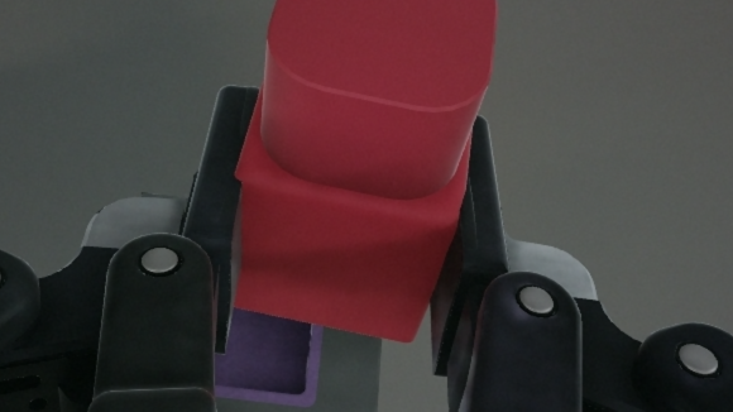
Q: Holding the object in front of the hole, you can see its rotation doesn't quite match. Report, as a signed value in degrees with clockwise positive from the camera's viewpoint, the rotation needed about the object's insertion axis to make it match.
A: -5 degrees
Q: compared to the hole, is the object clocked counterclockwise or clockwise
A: clockwise
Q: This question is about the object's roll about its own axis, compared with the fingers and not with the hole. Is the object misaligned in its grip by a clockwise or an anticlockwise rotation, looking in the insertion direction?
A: Clockwise
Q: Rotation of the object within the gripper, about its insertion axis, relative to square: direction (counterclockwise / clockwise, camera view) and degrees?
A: clockwise, 6°
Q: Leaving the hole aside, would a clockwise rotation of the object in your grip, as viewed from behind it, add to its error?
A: Yes
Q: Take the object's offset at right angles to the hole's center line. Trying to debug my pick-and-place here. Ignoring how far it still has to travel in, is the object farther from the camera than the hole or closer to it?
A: Closer
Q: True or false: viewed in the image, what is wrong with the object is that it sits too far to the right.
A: True
